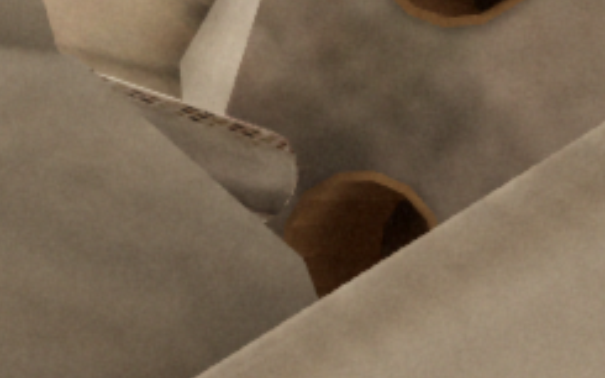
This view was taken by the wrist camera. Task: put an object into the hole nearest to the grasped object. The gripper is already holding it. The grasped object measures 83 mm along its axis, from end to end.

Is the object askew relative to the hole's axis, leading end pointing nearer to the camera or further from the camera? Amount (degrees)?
Nearer, 22°

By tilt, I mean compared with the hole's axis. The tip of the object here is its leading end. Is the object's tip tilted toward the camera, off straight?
Yes.

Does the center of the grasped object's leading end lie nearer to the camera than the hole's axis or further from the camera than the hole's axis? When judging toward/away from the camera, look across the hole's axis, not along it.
Further

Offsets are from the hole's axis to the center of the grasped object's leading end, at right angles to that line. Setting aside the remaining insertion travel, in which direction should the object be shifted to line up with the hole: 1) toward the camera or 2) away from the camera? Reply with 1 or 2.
1

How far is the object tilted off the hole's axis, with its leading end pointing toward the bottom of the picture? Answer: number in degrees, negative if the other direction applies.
14

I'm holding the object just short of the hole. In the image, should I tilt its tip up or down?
Up
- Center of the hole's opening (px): (359, 254)
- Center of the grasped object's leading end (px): (275, 180)
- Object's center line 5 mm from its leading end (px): (225, 165)
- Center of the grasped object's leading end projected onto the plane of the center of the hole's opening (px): (312, 182)
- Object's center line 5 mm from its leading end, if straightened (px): (243, 179)
